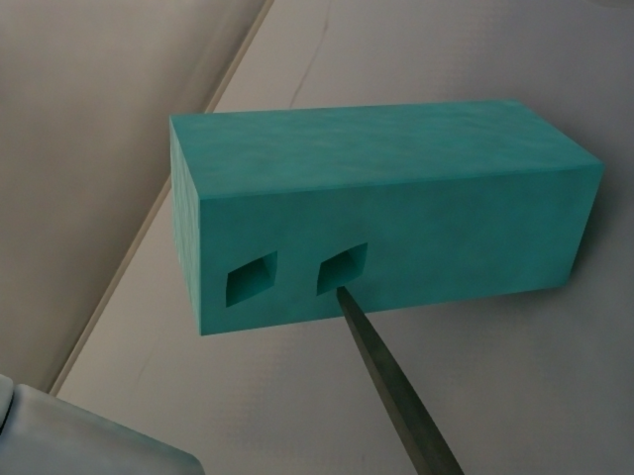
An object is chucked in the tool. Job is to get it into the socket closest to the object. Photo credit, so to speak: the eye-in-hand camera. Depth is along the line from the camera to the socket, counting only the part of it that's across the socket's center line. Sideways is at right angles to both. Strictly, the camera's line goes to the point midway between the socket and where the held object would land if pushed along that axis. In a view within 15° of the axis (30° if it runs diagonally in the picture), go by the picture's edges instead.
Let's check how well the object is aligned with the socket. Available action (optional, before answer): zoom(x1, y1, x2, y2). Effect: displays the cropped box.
zoom(250, 210, 450, 410)
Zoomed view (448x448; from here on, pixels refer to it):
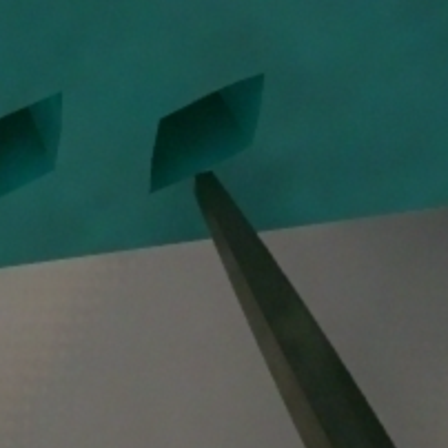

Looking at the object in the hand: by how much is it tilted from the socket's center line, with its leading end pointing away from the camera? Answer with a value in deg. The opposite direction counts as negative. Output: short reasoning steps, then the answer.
If it were straight, the object would be seen about 42° from end-on
It's seen about 47° from end-on
Its tail end leans 47 - 42 = 5° further from the camera, so its leading end points nearer to the camera
Answer: -5

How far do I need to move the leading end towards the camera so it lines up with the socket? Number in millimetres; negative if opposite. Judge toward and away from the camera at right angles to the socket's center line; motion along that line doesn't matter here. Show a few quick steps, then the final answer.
Leading end at (200,178), socket at (206,132)
Gap along the axis ≈ 0.9 mm
Pushed straight in, it lands at (197,171)
Its miss has a component of 29.2 px further from the camera
Scale that way ≈ 8.98 px/mm
Offset = 29.2 / 8.98 = 3.3 mm
Answer: 3.3

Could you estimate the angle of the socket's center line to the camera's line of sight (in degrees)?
41 deg

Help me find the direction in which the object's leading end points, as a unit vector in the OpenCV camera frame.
[-0.33, -0.59, 0.74]

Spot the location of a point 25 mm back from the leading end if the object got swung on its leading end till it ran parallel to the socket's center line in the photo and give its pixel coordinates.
(314,383)

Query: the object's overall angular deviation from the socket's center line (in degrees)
5 deg
